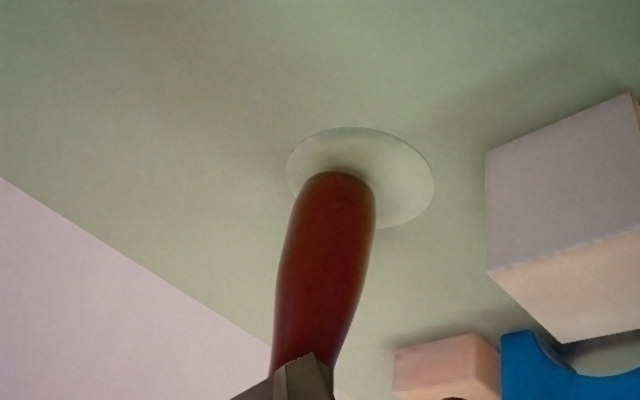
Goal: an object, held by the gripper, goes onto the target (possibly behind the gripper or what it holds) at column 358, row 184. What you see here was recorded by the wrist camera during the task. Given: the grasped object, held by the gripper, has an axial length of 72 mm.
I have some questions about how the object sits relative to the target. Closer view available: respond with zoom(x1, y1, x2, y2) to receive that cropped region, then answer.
zoom(150, 50, 500, 400)
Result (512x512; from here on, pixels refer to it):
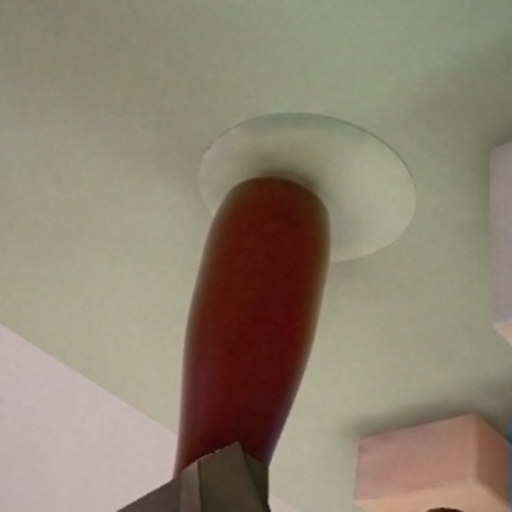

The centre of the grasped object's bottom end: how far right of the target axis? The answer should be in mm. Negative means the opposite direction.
-4.0

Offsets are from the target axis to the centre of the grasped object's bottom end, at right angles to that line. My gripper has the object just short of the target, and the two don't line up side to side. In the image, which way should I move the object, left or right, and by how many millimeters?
Right, 4.0 mm

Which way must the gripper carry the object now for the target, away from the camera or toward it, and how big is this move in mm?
Toward the camera, 1.5 mm.

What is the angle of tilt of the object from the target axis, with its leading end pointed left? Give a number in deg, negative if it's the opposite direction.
-1

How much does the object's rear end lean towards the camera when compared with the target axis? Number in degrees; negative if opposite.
1

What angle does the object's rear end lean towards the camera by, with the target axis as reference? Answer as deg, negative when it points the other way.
1

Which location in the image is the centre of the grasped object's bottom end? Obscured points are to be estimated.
(276, 212)

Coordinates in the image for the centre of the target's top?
(305, 196)

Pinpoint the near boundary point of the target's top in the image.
(320, 117)

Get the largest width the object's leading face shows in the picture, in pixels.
111

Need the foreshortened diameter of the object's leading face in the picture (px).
73

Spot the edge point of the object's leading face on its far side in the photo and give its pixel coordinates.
(270, 247)

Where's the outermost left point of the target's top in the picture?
(197, 176)

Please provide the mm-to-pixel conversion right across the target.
6.4

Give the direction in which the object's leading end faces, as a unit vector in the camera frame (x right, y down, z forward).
[0.18, -0.74, 0.65]

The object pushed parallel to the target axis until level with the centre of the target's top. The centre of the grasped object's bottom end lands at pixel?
(279, 197)
